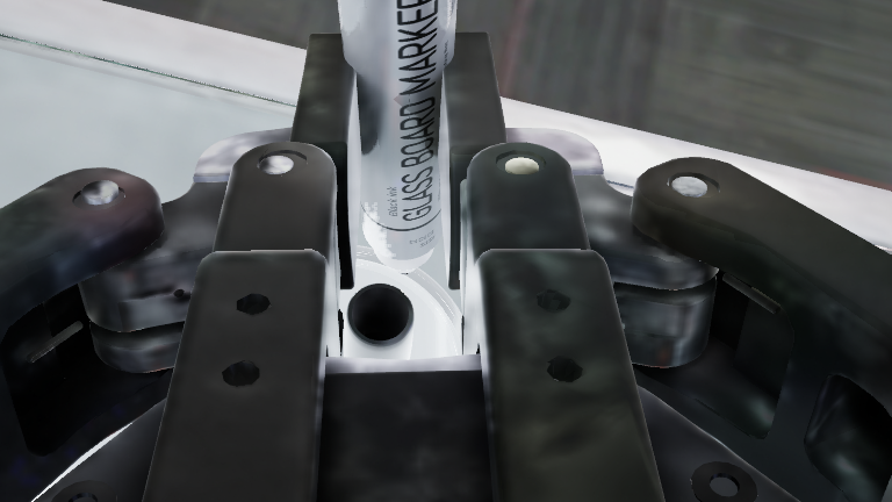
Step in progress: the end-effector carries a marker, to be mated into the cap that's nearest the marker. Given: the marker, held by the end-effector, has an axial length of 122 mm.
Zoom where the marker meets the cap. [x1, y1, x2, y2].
[280, 190, 460, 370]
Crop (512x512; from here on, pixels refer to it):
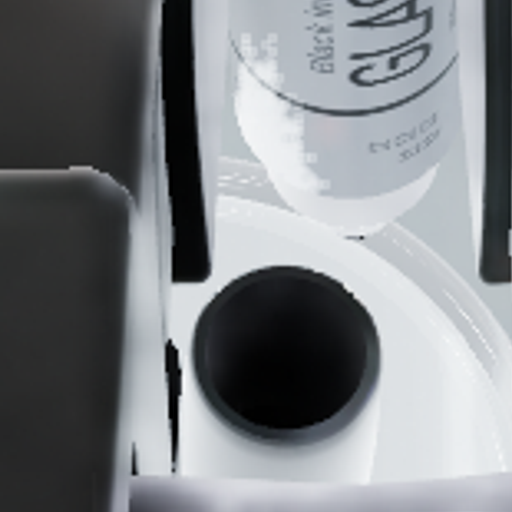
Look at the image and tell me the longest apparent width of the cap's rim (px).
162
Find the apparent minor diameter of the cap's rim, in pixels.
152
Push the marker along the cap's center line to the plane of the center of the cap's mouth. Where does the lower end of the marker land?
[334, 357]
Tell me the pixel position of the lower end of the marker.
[354, 230]
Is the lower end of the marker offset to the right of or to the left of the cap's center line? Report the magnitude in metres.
0.0040 m right
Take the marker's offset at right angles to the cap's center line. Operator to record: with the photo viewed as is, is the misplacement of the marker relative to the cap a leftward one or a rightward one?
Rightward
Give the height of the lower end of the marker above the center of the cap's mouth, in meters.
0.0276
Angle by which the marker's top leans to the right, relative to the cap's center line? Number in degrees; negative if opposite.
-4
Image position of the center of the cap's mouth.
[285, 352]
